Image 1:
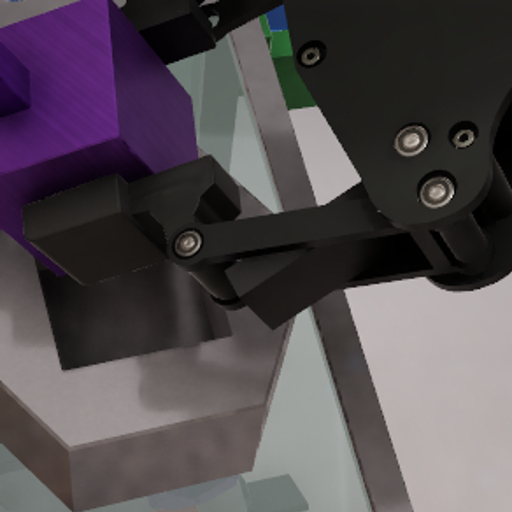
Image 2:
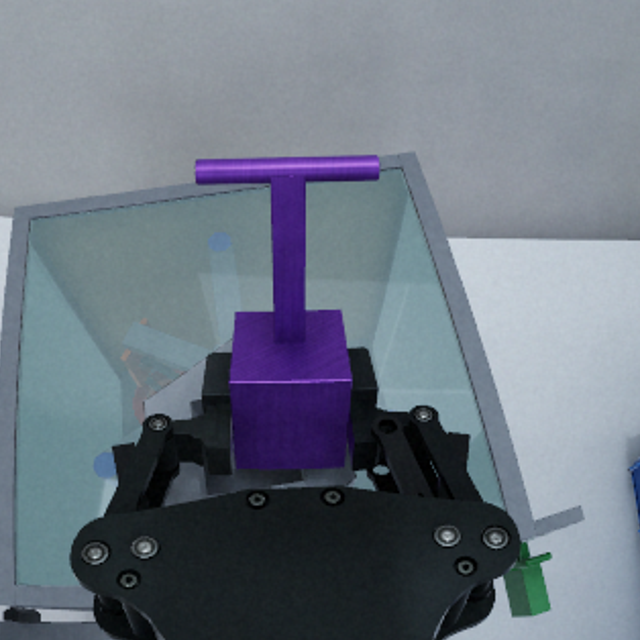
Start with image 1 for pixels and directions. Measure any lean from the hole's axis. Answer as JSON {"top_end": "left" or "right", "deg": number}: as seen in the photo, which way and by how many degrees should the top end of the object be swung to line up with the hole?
{"top_end": "right", "deg": 27}
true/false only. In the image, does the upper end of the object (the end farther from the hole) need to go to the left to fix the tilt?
false
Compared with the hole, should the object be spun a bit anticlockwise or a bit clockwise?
anticlockwise
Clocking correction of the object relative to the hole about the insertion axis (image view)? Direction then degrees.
CCW 9 deg
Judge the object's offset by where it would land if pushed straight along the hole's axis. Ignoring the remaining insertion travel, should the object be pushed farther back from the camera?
No.
